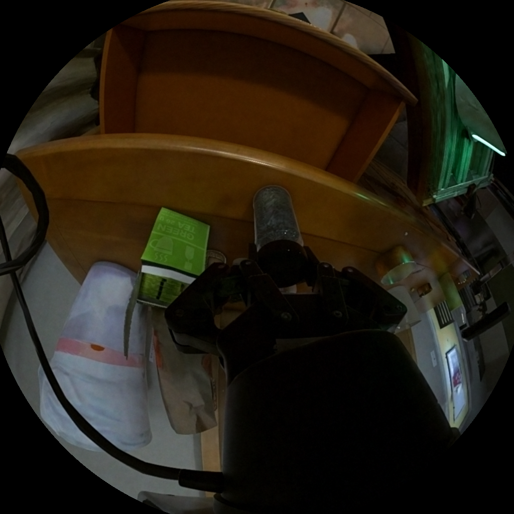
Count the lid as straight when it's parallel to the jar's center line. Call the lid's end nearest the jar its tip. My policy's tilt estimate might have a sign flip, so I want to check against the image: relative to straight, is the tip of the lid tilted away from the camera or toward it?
The tip is tilted away from the camera.
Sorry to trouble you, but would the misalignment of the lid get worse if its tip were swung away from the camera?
Yes
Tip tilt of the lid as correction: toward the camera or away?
As correction, the tip should be tilted 11° toward the camera.
